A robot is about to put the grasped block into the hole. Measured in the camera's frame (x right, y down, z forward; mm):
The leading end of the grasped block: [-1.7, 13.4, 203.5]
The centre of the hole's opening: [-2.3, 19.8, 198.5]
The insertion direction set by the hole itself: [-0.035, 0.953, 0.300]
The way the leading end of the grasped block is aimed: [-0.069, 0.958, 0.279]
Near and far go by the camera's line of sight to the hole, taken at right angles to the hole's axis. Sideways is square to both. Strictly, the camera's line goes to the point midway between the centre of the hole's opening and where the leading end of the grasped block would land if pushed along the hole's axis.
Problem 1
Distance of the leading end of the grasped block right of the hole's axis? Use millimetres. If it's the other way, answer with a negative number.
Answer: 0

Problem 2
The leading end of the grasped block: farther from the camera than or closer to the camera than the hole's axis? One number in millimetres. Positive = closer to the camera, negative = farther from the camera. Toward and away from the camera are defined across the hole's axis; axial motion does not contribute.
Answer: -7

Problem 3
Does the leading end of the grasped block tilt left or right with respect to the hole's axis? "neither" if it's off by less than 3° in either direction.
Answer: neither

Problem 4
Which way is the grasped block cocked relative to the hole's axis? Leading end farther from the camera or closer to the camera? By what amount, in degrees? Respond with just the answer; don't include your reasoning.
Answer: Closer, 1°
